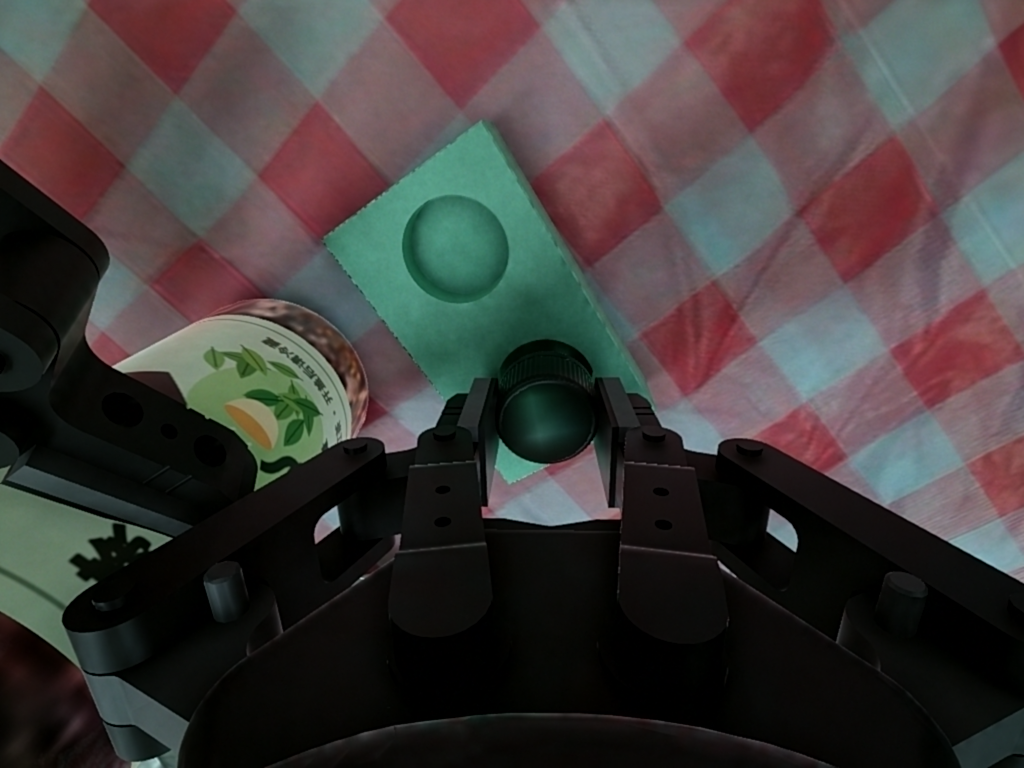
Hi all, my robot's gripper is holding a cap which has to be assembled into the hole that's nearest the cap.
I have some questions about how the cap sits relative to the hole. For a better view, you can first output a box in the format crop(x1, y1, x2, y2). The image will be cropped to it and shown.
crop(430, 310, 630, 510)
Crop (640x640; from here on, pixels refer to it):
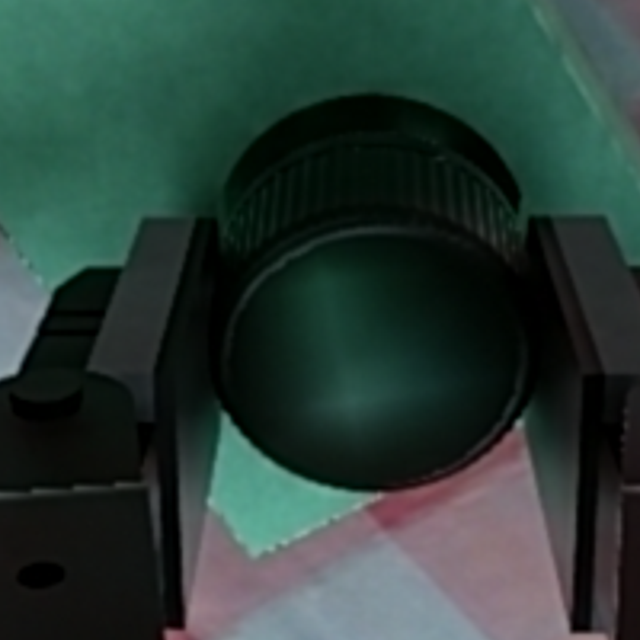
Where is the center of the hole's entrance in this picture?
(370, 240)
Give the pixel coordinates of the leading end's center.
(372, 271)
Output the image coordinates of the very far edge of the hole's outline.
(365, 375)
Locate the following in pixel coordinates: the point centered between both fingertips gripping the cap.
(371, 339)
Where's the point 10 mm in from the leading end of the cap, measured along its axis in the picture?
(373, 322)
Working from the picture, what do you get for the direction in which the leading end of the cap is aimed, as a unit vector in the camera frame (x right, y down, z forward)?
[0.05, -0.45, 0.89]
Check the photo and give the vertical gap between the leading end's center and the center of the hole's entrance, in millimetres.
3.6
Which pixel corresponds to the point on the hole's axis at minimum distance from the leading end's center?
(369, 256)
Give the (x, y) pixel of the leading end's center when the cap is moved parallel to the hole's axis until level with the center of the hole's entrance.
(372, 255)
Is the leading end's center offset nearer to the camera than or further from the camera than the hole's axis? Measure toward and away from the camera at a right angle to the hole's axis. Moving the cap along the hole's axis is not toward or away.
further
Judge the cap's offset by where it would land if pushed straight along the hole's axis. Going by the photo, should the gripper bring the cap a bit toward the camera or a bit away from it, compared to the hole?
A bit toward the camera, 1.7 mm.
